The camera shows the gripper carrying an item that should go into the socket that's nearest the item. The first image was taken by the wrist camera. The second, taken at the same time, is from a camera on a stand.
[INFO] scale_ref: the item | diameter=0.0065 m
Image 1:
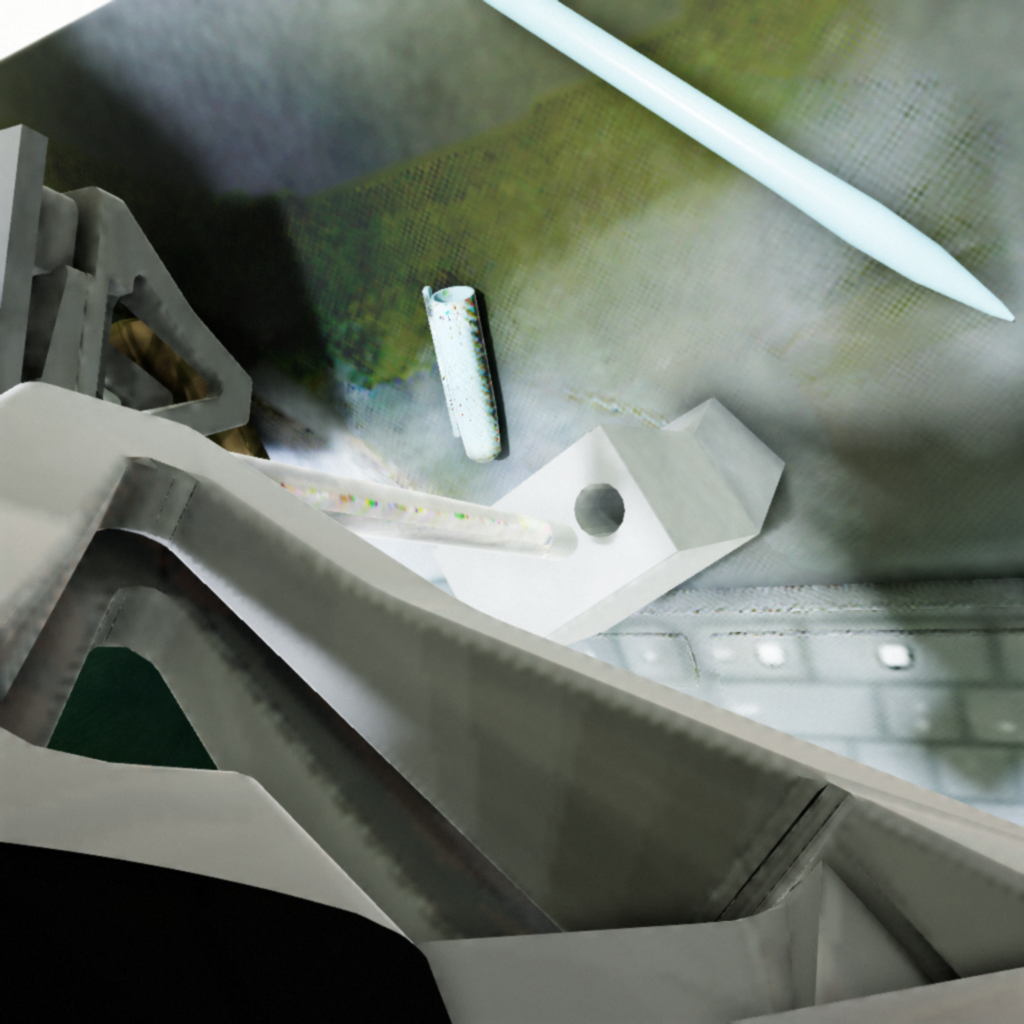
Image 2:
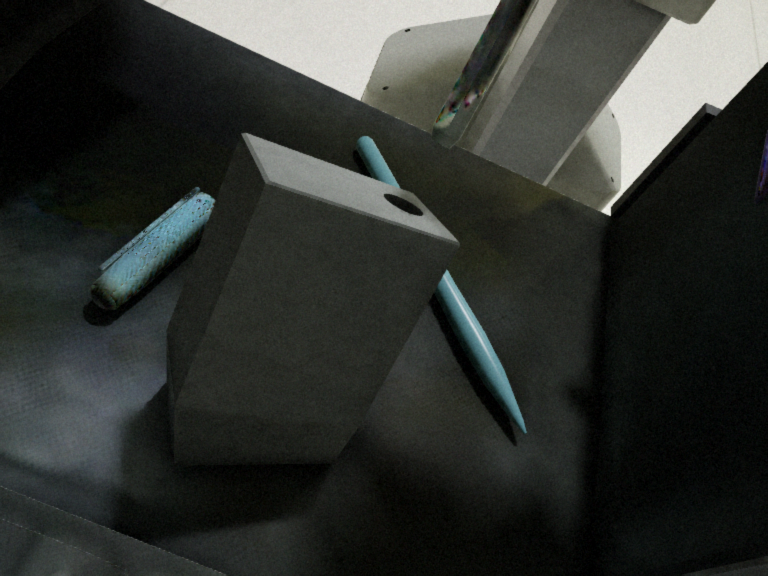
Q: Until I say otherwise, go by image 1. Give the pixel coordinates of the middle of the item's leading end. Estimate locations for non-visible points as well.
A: (566, 542)
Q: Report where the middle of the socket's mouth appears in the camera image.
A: (599, 509)
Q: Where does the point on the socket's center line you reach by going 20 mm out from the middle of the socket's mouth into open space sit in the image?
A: (550, 514)
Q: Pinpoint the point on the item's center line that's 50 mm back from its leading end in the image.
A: (402, 514)
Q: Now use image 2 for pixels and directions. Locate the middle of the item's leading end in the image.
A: (439, 144)
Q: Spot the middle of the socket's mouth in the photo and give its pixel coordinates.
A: (403, 204)
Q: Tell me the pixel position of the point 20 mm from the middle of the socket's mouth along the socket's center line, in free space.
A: (443, 125)
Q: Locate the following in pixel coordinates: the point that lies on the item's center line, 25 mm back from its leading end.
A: (499, 35)
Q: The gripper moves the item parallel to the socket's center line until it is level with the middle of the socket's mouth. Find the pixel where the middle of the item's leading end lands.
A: (405, 211)
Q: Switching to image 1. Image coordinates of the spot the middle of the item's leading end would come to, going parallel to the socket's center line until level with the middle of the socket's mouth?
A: (605, 536)
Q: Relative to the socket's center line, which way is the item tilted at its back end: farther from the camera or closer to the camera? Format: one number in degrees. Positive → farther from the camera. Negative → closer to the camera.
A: -2.5
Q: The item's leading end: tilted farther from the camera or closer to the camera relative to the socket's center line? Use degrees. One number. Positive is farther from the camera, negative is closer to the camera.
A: 2.5
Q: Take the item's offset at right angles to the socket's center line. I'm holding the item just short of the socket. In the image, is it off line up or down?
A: down
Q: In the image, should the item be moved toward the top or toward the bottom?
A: Top
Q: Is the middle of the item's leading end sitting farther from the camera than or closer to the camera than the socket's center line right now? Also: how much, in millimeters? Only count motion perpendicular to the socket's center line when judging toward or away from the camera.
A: closer, 0.7 mm
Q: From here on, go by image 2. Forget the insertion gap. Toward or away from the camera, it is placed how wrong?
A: Too much toward the camera
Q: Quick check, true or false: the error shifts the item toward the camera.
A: True
